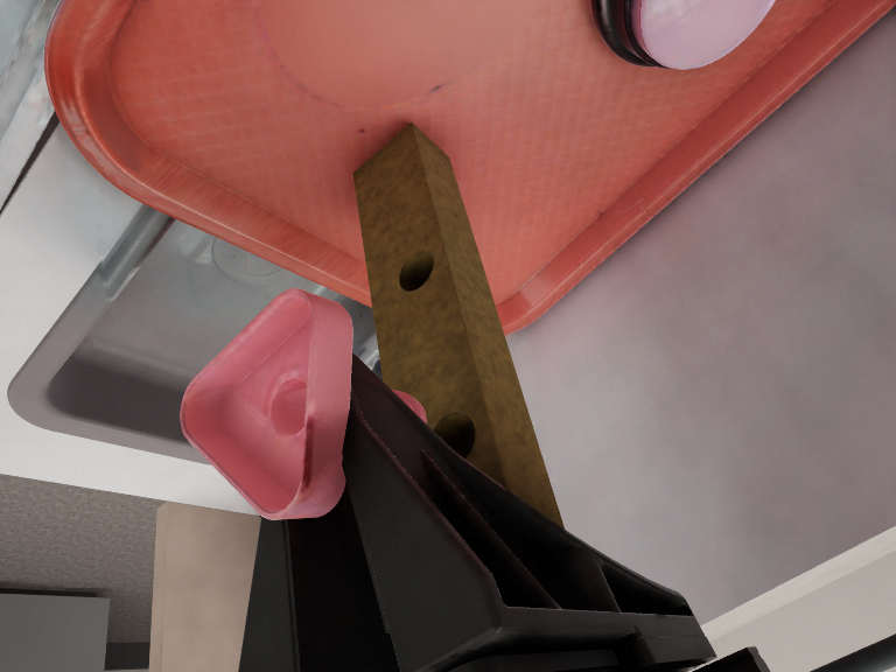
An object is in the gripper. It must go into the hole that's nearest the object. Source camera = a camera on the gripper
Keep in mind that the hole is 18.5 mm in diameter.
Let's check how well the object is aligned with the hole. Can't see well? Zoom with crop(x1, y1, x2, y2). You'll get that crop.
crop(210, 200, 550, 540)
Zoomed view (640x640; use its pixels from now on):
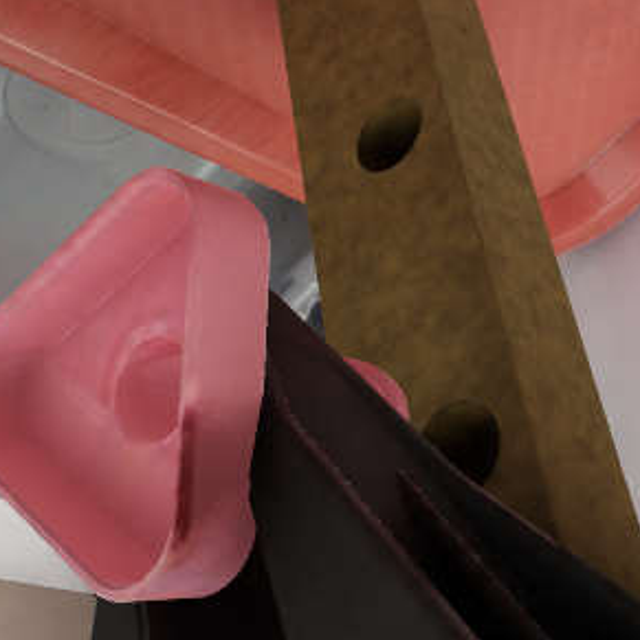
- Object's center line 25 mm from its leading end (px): (262, 405)

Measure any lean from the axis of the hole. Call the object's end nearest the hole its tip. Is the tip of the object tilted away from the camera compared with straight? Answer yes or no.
yes

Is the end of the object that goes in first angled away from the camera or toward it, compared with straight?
away
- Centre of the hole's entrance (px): (456, 450)
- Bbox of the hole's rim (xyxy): [415, 398, 499, 503]
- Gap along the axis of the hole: 24.7 mm
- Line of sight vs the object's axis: 38°
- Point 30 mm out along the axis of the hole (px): (337, 402)

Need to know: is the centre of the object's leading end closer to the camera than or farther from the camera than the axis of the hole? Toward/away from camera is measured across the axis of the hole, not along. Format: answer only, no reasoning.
Closer
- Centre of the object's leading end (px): (372, 421)
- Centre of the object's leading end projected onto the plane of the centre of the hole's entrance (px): (468, 459)
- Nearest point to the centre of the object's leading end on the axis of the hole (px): (360, 411)
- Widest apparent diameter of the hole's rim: 107 px
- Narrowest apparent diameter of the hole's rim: 80 px
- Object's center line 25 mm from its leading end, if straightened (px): (253, 373)
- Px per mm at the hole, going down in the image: 5.8
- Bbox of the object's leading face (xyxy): [334, 372, 413, 471]
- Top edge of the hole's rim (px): (476, 400)
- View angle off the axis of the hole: 41°
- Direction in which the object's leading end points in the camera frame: [0.55, 0.21, 0.81]

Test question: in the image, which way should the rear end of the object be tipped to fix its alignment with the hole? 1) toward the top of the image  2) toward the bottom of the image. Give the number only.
1

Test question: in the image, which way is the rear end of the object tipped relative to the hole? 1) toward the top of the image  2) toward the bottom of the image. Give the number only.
2

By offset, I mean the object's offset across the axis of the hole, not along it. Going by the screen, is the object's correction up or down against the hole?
The correction is up on the screen.

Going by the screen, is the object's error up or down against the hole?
The error is down on the screen.
